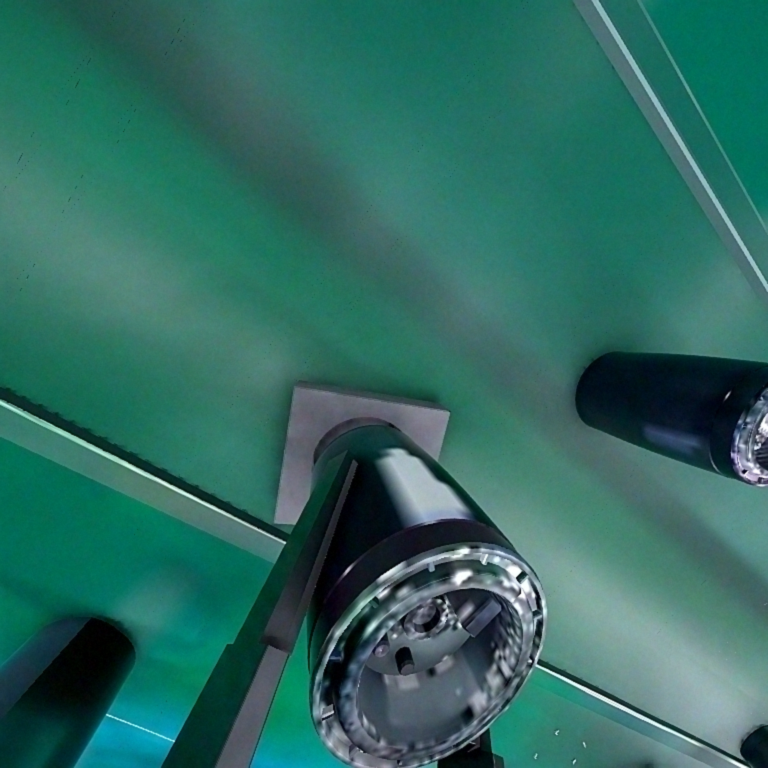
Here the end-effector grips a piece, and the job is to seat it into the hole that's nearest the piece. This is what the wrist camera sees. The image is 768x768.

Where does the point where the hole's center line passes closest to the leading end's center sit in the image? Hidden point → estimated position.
x=367, y=486

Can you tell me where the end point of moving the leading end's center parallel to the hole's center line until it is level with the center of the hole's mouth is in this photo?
x=366, y=460

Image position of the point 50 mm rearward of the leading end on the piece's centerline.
x=395, y=543

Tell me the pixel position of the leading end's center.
x=370, y=480

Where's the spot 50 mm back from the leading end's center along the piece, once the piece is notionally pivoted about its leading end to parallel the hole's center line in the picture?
x=384, y=549

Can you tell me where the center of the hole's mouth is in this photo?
x=363, y=465

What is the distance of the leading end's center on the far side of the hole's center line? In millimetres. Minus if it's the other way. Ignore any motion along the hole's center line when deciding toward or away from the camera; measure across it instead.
-3.4

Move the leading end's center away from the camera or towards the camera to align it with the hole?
away

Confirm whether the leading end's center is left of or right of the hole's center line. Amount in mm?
right, 2.6 mm

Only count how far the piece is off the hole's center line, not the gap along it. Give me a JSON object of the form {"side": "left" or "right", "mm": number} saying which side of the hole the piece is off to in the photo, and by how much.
{"side": "right", "mm": 2.6}

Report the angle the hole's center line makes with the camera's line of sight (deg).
29°

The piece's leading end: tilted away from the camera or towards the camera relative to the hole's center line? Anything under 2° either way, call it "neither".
neither

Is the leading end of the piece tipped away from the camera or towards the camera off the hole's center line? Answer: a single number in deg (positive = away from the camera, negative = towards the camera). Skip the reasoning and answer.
1

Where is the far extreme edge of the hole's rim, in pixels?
x=371, y=509

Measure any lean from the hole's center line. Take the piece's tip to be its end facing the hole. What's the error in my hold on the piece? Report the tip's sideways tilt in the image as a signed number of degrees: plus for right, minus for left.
-6°

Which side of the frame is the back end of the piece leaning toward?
Right
